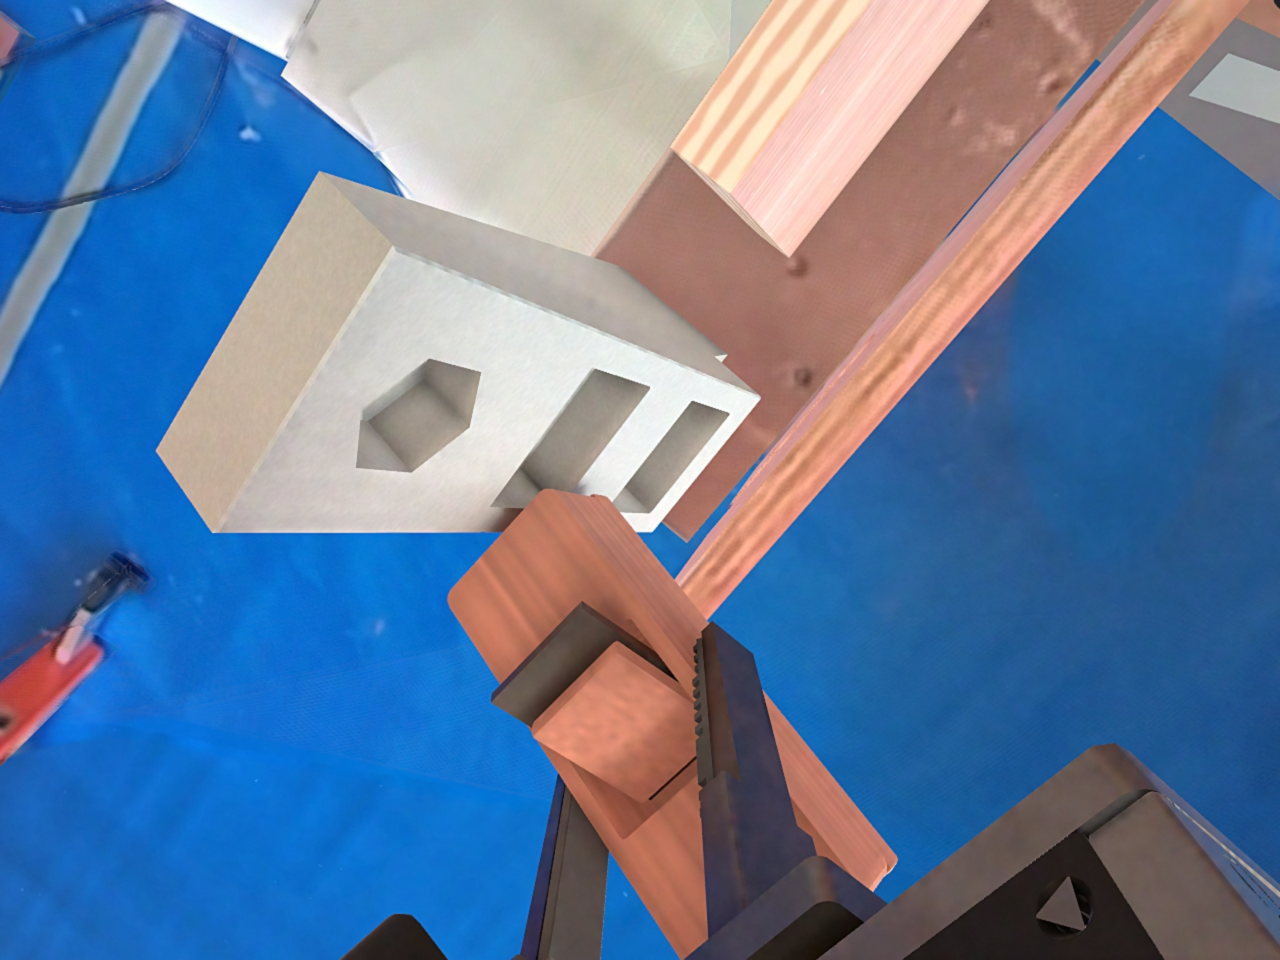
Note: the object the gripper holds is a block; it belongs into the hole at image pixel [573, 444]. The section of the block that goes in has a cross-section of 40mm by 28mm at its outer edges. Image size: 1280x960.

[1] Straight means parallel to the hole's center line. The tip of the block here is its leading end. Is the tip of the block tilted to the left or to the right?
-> The tip is tilted to the right.
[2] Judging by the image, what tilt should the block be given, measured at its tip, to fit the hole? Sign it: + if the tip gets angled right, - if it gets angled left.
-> -5°
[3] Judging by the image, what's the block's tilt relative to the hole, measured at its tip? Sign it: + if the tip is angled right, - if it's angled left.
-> 5°
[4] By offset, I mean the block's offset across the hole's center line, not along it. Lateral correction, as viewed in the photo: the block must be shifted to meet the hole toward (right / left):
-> Right
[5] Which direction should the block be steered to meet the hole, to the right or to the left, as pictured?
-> It should be steered to the right.
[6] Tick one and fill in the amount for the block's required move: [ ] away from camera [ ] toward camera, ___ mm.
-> Toward camera, 15.4 mm
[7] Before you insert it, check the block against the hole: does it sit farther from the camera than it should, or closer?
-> Farther
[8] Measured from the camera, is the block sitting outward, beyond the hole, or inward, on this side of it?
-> Outward
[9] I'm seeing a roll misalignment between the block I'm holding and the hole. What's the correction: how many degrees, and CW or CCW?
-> 3° CCW
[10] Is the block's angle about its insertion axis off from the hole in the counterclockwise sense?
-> No.
